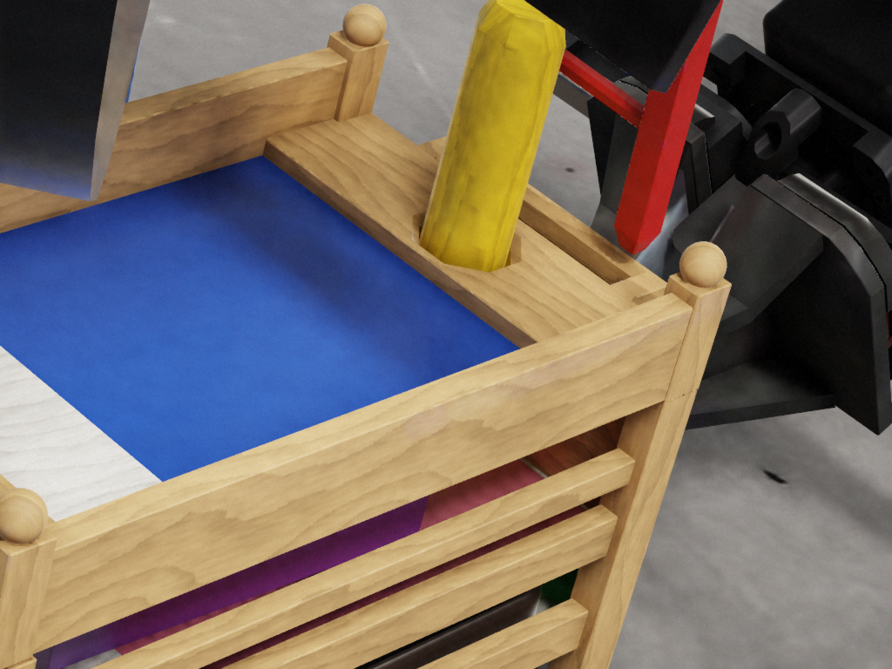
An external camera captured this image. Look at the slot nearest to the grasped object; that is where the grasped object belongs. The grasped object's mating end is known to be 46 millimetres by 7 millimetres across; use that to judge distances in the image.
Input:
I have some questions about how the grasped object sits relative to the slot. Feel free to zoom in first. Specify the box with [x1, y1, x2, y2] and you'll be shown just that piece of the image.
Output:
[370, 0, 760, 390]
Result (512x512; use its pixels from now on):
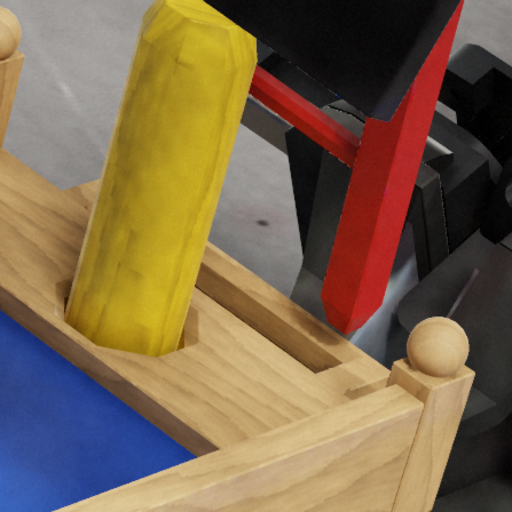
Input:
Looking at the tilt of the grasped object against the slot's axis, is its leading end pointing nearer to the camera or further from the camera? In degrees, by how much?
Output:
further, 7°
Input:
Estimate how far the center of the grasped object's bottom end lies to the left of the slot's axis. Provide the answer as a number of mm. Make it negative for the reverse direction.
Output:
-4
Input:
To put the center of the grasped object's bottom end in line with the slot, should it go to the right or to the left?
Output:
left
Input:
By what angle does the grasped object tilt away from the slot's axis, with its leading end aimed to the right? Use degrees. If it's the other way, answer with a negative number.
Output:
2
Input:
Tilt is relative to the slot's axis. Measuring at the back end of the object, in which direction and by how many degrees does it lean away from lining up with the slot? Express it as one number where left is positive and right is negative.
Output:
+2°
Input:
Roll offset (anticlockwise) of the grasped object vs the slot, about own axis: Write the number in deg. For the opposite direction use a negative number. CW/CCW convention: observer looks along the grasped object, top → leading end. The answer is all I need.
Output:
1
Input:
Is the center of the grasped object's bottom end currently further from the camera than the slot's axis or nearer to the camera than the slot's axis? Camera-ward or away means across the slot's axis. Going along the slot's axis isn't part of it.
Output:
further
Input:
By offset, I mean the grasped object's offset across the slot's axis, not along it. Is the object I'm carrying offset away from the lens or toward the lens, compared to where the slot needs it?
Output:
It's offset away from the lens.
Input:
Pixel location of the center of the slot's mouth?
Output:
x=221, y=281
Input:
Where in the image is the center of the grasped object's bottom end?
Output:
x=253, y=257
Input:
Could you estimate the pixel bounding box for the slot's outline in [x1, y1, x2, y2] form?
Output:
[100, 197, 346, 367]
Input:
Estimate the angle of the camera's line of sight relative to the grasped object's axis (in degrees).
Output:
54°
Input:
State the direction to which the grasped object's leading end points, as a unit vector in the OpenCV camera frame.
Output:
[-0.17, 0.76, 0.63]
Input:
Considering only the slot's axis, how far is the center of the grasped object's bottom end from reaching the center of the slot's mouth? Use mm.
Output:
4 mm
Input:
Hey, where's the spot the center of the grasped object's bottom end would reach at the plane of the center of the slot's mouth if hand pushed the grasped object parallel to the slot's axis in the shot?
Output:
x=248, y=277
